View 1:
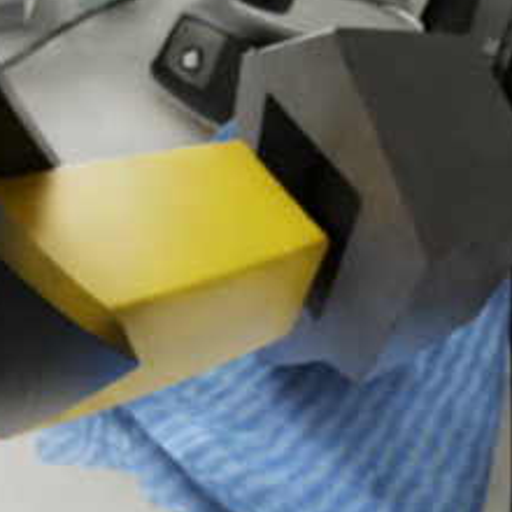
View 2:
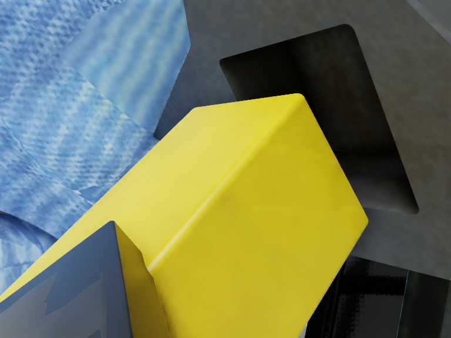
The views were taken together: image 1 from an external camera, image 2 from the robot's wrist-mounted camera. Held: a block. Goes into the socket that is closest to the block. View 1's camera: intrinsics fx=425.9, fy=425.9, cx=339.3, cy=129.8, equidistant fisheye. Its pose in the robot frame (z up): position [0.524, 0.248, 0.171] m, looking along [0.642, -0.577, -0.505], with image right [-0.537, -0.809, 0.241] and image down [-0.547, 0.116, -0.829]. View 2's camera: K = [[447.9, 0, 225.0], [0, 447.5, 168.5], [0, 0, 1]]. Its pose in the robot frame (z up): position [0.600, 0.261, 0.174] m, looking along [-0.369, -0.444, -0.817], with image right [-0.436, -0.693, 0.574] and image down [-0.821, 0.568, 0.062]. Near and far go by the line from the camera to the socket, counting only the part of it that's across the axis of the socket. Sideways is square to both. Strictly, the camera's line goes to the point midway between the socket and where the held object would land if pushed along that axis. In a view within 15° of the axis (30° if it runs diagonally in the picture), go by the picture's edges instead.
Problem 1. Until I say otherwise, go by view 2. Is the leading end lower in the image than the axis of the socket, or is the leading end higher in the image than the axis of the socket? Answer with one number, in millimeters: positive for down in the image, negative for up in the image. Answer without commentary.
1

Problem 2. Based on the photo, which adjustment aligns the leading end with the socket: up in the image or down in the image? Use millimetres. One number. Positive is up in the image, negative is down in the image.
1

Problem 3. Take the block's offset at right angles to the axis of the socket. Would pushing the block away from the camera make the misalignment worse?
Yes

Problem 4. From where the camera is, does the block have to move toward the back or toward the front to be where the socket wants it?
front

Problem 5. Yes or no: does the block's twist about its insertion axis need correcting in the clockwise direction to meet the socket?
No

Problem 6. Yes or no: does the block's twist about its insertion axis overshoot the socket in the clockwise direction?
Yes
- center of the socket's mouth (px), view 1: [290, 208]
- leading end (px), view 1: [264, 239]
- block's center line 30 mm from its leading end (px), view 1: [102, 287]
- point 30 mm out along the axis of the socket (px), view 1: [126, 242]
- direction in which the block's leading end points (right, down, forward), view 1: [0.72, -0.11, 0.69]
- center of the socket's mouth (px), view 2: [309, 130]
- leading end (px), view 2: [278, 160]
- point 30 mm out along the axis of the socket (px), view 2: [180, 237]
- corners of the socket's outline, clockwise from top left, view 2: [217, 60], [351, 21], [421, 215], [283, 196]
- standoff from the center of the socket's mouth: 6 mm
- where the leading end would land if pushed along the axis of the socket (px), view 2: [299, 142]
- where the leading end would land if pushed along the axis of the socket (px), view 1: [293, 232]
